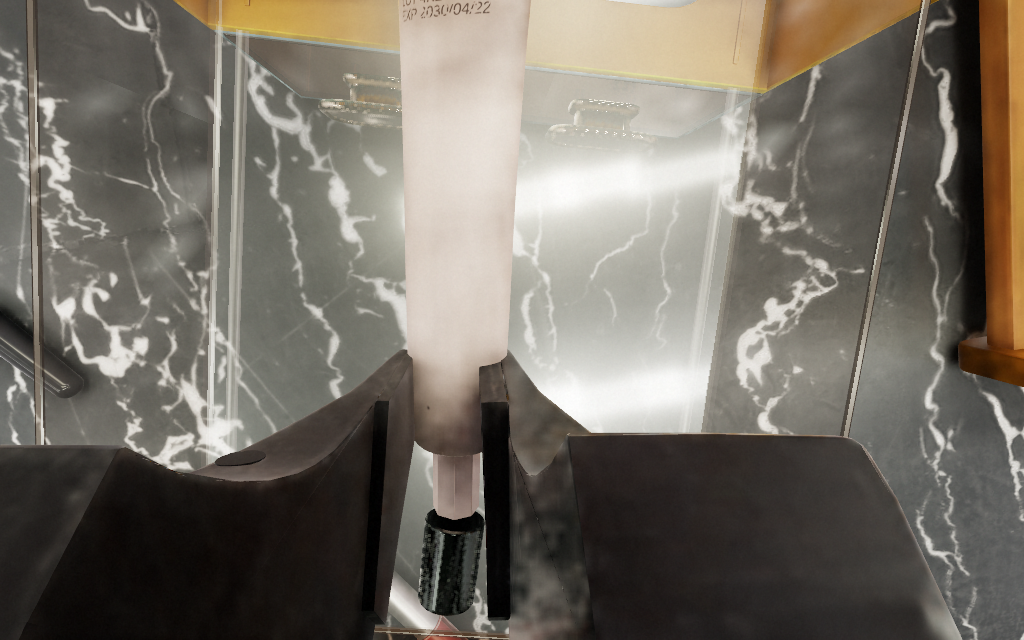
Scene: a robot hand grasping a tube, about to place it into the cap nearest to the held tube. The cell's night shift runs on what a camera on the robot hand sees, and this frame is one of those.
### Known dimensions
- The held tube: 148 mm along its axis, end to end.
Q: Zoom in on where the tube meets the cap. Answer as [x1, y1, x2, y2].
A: [380, 370, 580, 570]
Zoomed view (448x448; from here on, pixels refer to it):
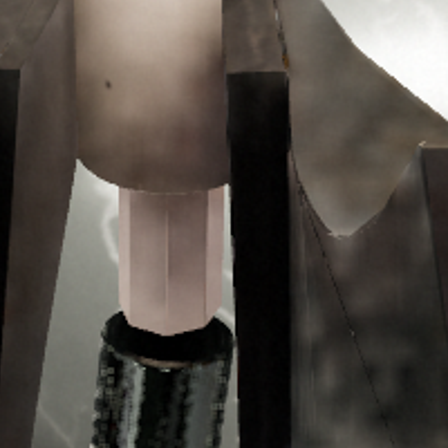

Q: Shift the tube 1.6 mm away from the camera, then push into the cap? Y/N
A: No. Tilt the tube's tail end 5.2° right and 10.9° away from the camera, pivoting on its leading end. Then make that move, and guide it straight in.

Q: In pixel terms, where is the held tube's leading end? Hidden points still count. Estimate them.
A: (170, 302)

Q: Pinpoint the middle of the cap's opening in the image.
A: (168, 333)

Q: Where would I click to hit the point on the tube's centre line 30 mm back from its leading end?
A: (172, 92)

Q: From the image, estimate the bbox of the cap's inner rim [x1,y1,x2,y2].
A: [113, 307, 224, 362]

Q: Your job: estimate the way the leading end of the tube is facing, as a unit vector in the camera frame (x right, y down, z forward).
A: [-0.04, 0.95, 0.30]

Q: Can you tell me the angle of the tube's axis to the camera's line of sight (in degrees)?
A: 53.6°

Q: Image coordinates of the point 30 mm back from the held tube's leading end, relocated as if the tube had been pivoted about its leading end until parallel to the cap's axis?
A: (196, 76)

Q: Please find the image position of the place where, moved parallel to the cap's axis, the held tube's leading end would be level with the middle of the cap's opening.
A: (166, 339)
